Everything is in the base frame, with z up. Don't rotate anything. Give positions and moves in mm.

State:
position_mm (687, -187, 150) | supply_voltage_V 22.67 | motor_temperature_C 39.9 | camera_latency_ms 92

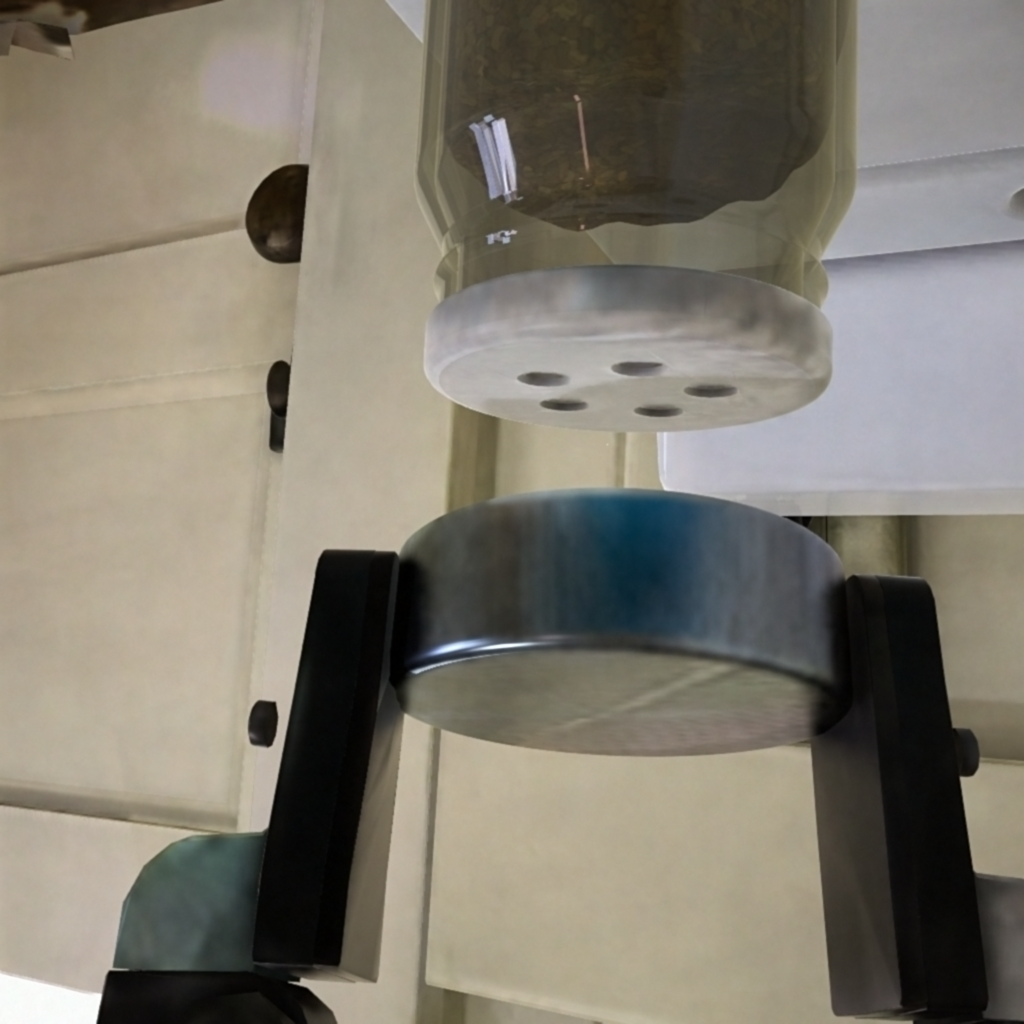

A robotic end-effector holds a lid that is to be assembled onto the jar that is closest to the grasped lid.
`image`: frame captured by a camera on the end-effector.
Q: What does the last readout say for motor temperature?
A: 39.9 C

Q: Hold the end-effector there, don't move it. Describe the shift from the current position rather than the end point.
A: (0, 0, 0)
